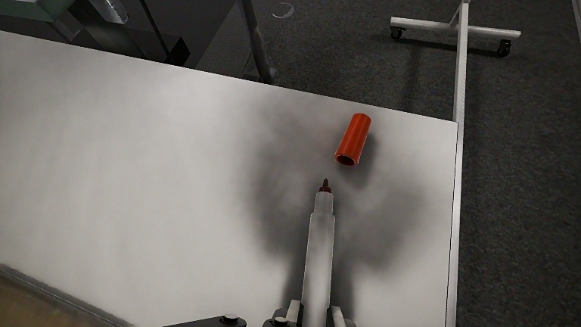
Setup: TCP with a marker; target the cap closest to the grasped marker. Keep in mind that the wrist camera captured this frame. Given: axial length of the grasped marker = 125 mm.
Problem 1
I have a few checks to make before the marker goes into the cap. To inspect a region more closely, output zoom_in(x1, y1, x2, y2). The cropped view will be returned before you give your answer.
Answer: zoom_in(290, 130, 390, 230)
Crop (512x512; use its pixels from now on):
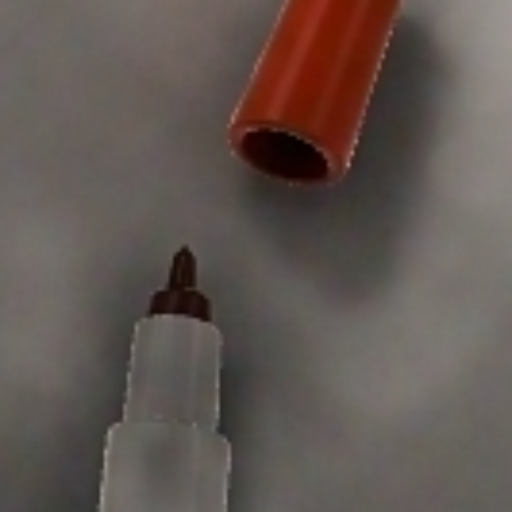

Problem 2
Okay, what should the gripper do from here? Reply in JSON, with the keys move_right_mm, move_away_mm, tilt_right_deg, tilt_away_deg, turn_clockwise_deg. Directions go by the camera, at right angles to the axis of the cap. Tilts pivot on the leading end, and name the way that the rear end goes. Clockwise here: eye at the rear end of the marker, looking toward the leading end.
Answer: {"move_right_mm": 7.7, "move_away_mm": -3.5, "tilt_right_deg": -16, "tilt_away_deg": 4, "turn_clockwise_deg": 0}

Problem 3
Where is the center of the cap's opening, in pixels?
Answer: [284, 156]

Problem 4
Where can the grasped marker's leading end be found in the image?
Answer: [185, 243]

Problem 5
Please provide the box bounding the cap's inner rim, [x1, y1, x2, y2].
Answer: [241, 131, 328, 180]

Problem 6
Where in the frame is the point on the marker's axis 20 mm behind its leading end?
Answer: [172, 389]

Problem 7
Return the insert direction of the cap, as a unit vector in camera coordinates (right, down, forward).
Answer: [0.41, -0.84, 0.35]

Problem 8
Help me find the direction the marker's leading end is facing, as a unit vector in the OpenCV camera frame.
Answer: [0.15, -0.88, 0.45]

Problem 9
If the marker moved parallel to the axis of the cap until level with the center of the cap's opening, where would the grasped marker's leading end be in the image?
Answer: [225, 145]

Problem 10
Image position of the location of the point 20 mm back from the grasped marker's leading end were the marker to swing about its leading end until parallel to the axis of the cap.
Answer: [129, 380]
